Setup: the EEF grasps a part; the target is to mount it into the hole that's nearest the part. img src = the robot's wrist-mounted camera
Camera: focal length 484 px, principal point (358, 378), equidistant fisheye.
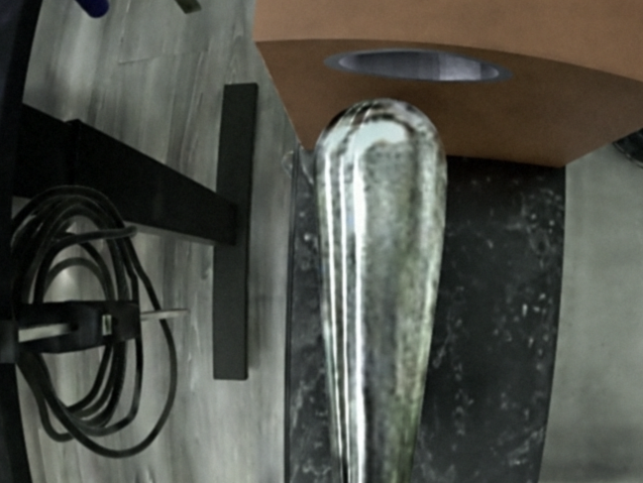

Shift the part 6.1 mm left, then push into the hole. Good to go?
Not yet. That move goes the wrong way. Swing the part's tail end 5° farther from the camera, pivoting on its leading end. Shift the part 6.1 mm right. Then slide it straight in.
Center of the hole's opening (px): (420, 66)
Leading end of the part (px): (384, 100)
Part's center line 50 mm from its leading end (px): (373, 392)
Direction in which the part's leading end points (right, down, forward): [0.04, -0.99, -0.12]
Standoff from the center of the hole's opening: 6.8 mm
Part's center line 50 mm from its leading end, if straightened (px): (376, 386)
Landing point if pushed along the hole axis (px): (384, 66)
